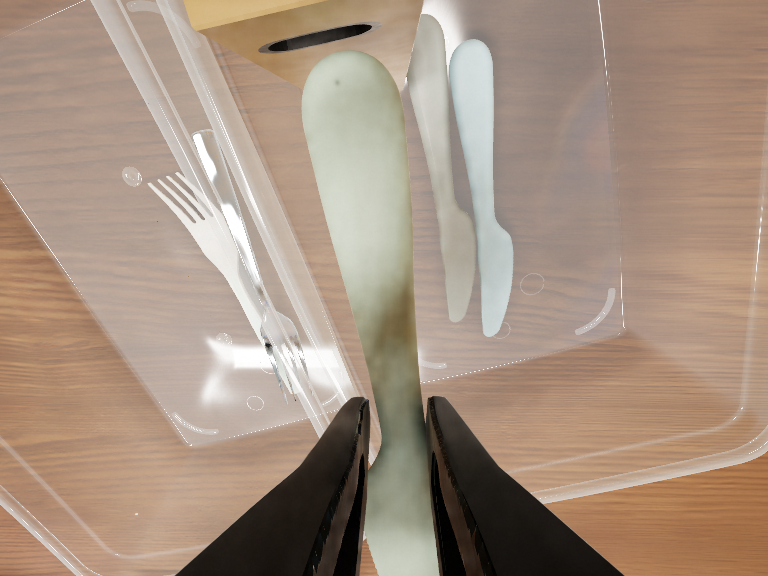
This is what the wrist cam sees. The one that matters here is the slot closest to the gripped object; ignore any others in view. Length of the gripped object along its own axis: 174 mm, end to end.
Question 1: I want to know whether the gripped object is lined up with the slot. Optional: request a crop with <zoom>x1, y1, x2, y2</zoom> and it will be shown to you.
<zoom>110, 0, 560, 450</zoom>
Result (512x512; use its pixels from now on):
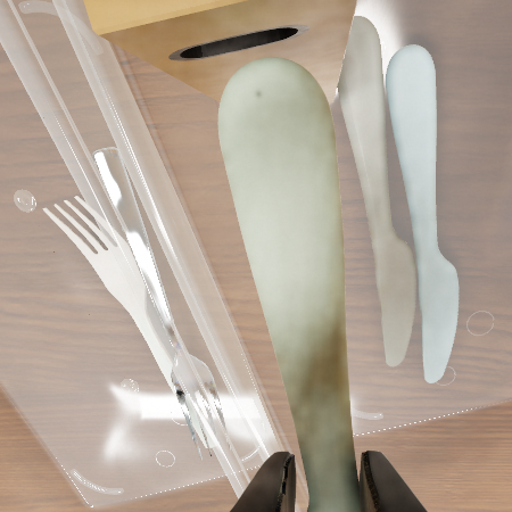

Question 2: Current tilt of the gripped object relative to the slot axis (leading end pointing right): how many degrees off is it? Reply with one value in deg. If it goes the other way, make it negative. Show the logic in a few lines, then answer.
Leading end at [263, 60]
50 mm back along its center line: [306, 318]
If it were straight, that would be at [311, 307]
The difference has a component of 6.9 px left
At about 4.49 px/mm, that's 6.9 / 4.49 = 1.5 mm
Its back end leans asin(1.5 / 50) = 2° that way, so its leading end points right
Final answer: 2

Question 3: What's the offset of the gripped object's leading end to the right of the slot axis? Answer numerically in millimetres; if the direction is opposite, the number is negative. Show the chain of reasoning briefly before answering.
Leading end at [263, 60], slot at [238, 43]
Gap along the axis ≈ 4.1 mm
Pushed straight in, it lands at [258, 34]
Its miss has a component of 21.6 px right
Scale that way ≈ 5.33 px/mm
Offset = 21.6 / 5.33 = 4.1 mm
Final answer: 4.1

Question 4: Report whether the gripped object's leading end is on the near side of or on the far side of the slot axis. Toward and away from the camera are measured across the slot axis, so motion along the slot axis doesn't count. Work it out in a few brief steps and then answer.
Leading end at [263, 60], slot at [238, 43]
Gap along the axis ≈ 4.1 mm
Pushed straight in, it lands at [258, 34]
Its miss has a component of 5.0 px to the near side
Scale that way ≈ 1.57 px/mm
Offset = 5.0 / 1.57 = 3.2 mm
Final answer: near side

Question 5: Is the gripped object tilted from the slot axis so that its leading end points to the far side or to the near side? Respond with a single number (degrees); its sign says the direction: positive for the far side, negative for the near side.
11

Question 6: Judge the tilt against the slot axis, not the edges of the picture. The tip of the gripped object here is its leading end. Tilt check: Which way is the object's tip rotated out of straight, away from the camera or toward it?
The tip is rotated 11° away from the camera.

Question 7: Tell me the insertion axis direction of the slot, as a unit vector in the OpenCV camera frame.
[-0.18, -0.91, -0.38]

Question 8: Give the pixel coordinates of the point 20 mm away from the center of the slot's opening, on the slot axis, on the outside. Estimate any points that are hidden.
[261, 155]

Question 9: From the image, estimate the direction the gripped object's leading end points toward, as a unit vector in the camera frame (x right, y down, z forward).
[-0.16, -0.97, -0.19]
